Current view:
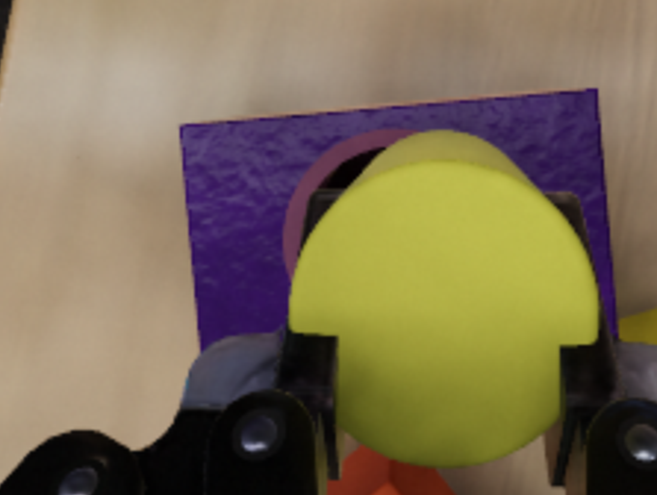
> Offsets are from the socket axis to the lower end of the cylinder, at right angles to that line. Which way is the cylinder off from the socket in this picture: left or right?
right

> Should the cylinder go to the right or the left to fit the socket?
It should go to the left.

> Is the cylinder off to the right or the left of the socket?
It's off to the right.

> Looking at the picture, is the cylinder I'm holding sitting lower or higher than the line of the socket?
higher
